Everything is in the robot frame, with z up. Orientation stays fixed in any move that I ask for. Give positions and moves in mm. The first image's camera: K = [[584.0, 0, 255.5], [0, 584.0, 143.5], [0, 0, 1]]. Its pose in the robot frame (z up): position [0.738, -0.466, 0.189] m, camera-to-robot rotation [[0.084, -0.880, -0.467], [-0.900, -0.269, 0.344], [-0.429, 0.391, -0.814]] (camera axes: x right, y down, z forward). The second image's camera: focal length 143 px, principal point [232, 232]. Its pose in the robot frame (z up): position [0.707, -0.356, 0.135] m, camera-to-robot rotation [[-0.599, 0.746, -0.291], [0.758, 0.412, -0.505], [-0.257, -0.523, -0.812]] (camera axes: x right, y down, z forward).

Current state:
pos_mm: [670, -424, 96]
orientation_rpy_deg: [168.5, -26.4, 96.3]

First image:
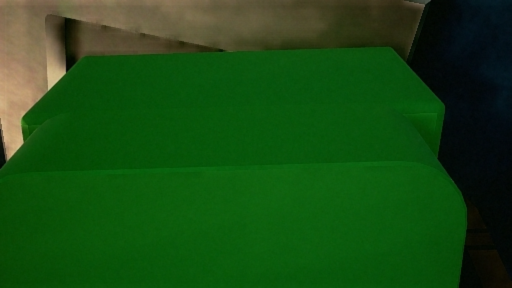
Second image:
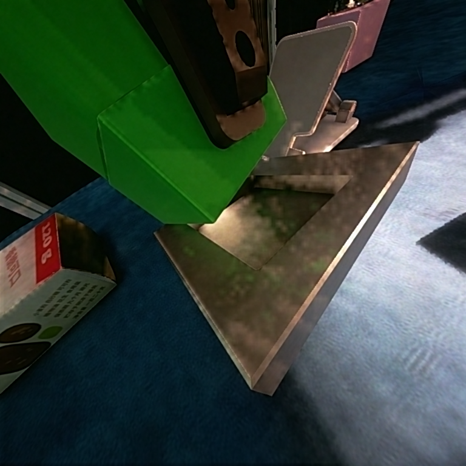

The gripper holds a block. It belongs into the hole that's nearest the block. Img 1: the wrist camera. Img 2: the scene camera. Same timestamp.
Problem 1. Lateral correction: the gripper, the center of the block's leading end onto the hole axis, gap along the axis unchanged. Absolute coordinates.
[665, -405, 101]
